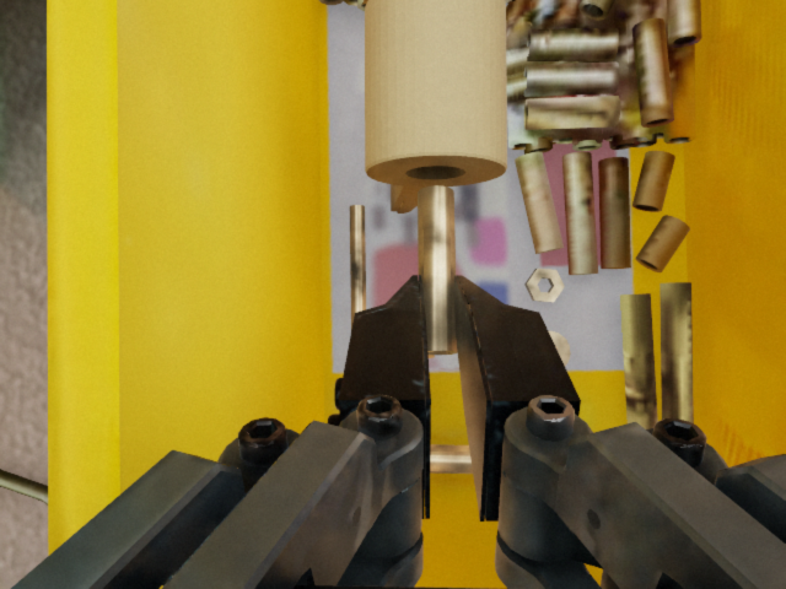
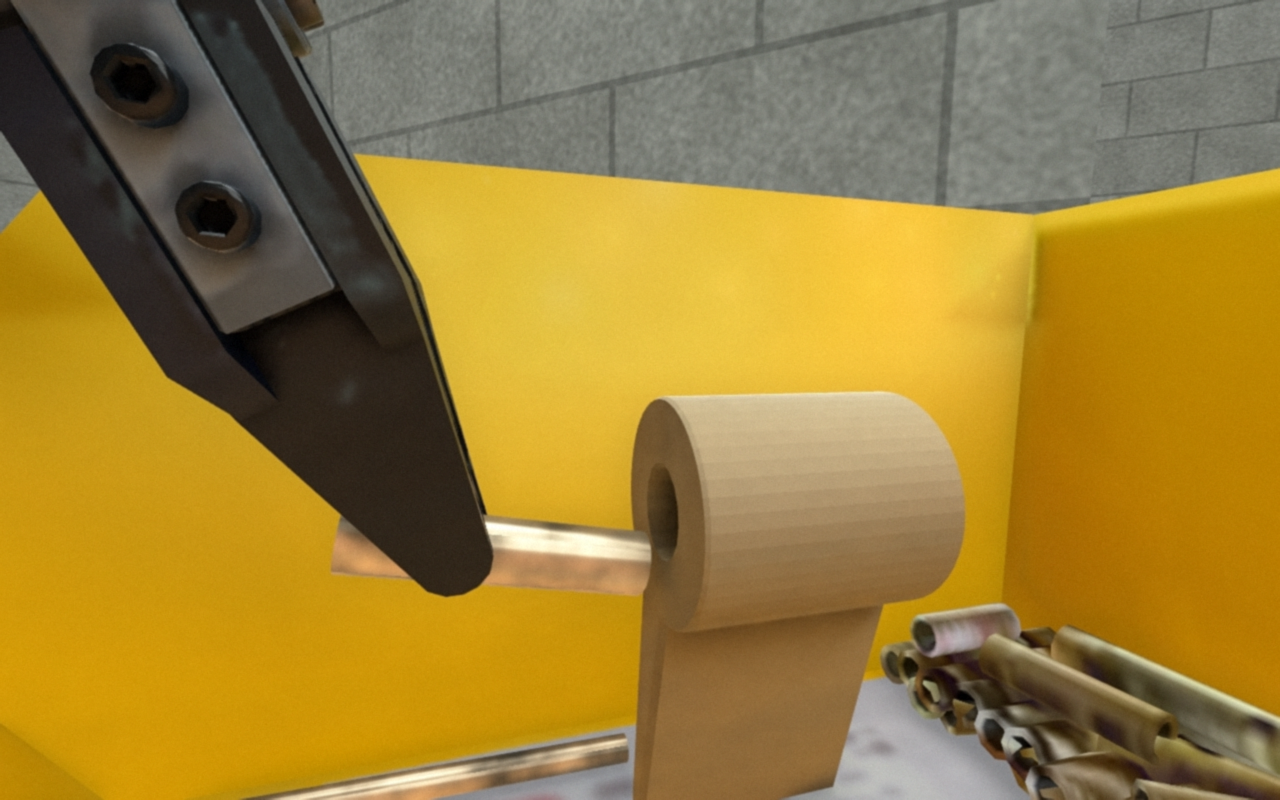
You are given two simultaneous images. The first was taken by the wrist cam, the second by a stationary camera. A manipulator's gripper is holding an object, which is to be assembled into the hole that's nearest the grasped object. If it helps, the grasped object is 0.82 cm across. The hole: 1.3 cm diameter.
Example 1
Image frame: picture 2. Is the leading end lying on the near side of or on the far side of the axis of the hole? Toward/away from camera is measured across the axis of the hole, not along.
far side
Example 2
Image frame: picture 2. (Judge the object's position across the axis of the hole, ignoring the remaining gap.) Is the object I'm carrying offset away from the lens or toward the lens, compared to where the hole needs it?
It's offset away from the lens.
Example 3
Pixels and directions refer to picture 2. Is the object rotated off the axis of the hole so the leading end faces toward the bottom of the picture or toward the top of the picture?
down
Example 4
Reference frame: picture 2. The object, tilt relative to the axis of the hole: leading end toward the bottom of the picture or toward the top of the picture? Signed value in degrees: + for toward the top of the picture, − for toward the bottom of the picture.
-10.1
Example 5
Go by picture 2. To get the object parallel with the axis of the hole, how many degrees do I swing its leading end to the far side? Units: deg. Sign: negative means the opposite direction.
-4.5
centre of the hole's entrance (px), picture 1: (435, 173)
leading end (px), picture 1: (435, 192)
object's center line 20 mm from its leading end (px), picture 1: (437, 276)
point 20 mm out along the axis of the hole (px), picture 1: (436, 264)
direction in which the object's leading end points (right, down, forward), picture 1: [0.00, -0.98, 0.21]
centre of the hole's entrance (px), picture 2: (661, 511)
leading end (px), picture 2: (639, 563)
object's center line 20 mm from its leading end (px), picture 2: (489, 549)
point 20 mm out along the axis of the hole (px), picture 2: (509, 523)
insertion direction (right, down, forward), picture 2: [0.96, -0.02, 0.29]
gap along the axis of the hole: 3.0 mm
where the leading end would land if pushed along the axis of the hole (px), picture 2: (660, 560)
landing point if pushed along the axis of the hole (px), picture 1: (435, 180)
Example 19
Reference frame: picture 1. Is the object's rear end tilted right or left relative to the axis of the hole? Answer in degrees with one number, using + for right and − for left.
0.6
